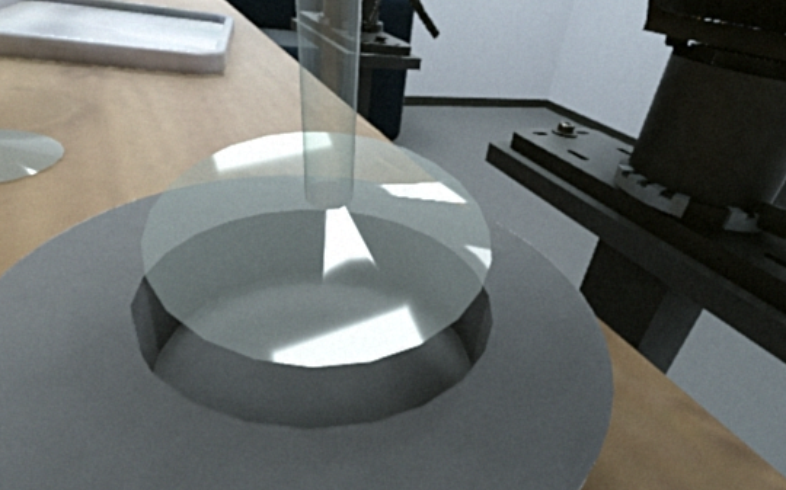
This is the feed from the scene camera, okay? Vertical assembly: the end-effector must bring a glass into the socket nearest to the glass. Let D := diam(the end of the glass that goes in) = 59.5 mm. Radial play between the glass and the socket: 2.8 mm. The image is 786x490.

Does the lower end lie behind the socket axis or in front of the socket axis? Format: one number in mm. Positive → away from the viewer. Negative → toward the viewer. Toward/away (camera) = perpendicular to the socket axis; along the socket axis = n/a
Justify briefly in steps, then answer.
Lower end at (329, 221), socket at (326, 286)
Gap along the axis ≈ 14.0 mm
Pushed straight in, it lands at (326, 284)
Its miss has a component of 2.7 px away from the viewer
Scale that way ≈ 3.02 px/mm
Offset = 2.7 / 3.02 = 0.9 mm
So: 0.9

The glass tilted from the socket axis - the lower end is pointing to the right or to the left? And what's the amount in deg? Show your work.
Lower end at (329, 221)
30 mm back along its center line: (328, 56)
If it were straight, that would be at (337, 42)
The difference has a component of 7.2 px to the left
At about 7.25 px/mm, that's 7.2 / 7.25 = 1.0 mm
Its back end leans asin(1.0 / 30) = 2° that way, so its lower end points to the right
So: 2° right

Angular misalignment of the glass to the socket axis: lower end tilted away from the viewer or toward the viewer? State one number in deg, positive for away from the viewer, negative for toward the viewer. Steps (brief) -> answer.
If it were straight, the glass would be seen about 62° from end-on
It's seen about 48° from end-on
Its back end leans 62 - 48 = 14° toward the viewer, so its lower end points away from the viewer
So: 14
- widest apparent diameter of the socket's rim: 363 px
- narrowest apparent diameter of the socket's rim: 219 px
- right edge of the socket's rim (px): (487, 291)
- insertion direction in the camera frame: [-0.15, 0.84, 0.52]
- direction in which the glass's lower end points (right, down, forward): [-0.15, 0.70, 0.70]
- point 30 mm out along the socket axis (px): (333, 136)
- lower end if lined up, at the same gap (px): (329, 223)
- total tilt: 13°
